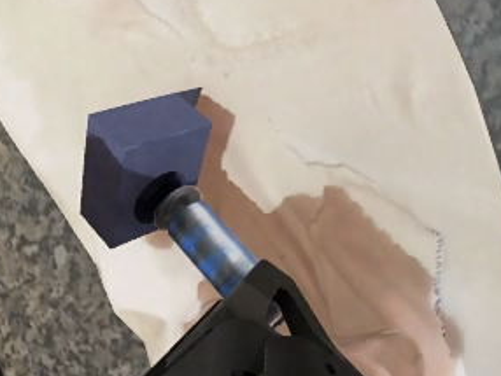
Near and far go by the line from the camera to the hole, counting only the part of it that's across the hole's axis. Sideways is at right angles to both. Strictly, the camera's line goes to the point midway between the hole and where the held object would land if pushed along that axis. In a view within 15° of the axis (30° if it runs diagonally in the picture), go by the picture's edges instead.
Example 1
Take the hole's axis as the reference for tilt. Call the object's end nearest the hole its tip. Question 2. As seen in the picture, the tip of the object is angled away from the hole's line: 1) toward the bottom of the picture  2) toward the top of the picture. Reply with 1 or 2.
2

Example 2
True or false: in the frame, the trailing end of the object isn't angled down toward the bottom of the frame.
False

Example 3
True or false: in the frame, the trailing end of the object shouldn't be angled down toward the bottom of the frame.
True

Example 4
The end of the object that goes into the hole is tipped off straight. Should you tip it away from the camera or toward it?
away

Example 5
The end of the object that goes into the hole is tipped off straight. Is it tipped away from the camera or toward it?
toward

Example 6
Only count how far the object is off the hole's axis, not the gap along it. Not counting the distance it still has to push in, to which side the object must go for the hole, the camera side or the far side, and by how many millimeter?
To the camera side, 2 mm.

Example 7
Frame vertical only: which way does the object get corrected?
Toward the bottom
